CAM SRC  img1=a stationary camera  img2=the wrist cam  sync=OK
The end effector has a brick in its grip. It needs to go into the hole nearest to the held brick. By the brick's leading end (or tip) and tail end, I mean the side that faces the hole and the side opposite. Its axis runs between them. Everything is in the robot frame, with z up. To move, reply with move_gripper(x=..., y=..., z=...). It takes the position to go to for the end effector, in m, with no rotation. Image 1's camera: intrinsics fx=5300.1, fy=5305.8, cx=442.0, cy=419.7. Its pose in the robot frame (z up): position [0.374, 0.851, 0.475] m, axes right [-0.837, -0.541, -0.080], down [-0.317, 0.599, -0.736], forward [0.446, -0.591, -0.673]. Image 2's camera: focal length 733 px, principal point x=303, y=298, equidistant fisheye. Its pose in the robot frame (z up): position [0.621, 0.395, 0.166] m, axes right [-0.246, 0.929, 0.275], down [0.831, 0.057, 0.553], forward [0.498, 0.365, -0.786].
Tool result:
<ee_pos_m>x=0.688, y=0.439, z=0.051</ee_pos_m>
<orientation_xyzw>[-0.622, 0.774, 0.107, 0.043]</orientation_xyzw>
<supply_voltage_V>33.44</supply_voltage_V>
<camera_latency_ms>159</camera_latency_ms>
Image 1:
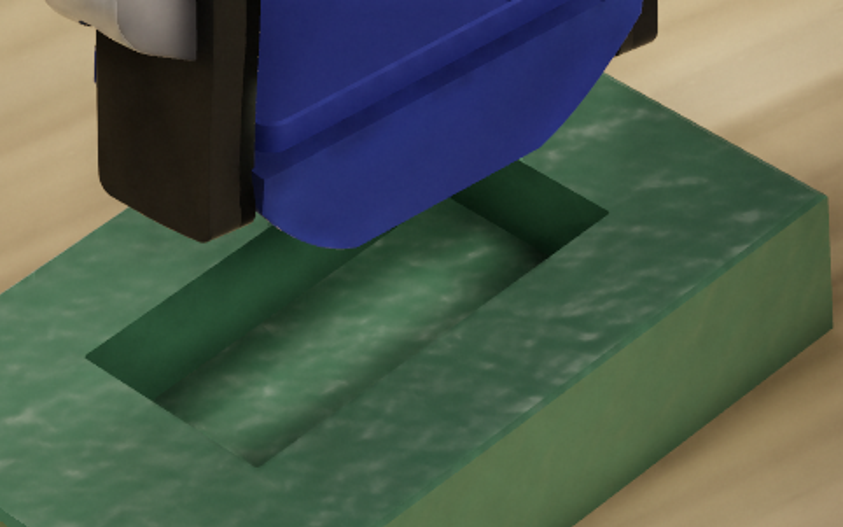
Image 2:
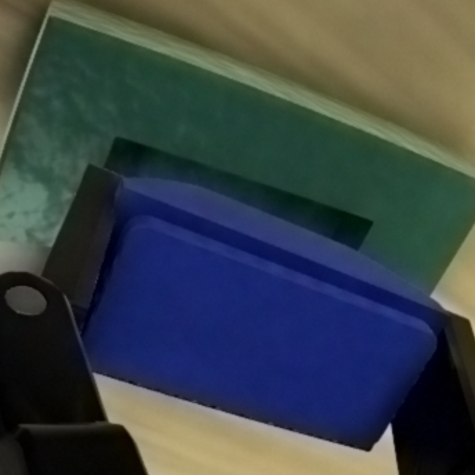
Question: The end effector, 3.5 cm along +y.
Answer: move_gripper(x=0.688, y=0.474, z=0.051)
